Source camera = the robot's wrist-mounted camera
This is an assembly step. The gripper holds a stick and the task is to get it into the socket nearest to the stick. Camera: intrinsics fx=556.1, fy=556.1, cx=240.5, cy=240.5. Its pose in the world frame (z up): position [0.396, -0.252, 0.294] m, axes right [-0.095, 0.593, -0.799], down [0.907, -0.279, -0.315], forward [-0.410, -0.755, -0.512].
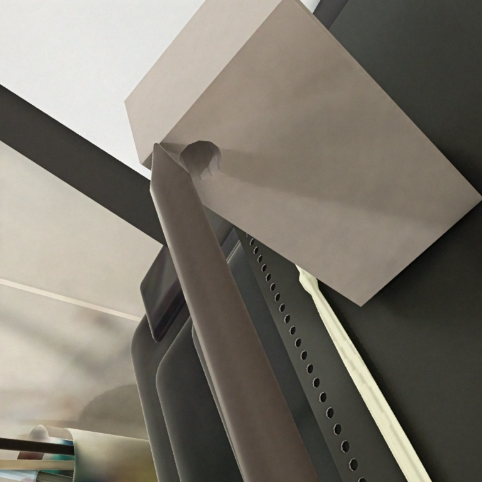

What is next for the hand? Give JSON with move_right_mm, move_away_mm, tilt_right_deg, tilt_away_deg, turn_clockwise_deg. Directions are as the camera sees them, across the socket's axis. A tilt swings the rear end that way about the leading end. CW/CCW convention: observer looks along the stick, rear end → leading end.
{"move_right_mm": 7.7, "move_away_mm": 7.8, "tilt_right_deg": -1, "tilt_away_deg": -7, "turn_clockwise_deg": 0}

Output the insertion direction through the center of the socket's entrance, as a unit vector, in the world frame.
[-0.82, -0.57, 0.00]

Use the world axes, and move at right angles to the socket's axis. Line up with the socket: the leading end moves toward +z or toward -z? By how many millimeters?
-z, 10.9 mm
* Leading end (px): [155, 144]
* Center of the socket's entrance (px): [200, 160]
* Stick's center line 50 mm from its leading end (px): [225, 328]
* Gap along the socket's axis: 0.5 mm
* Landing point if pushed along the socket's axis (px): [155, 143]
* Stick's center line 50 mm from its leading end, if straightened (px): [207, 306]
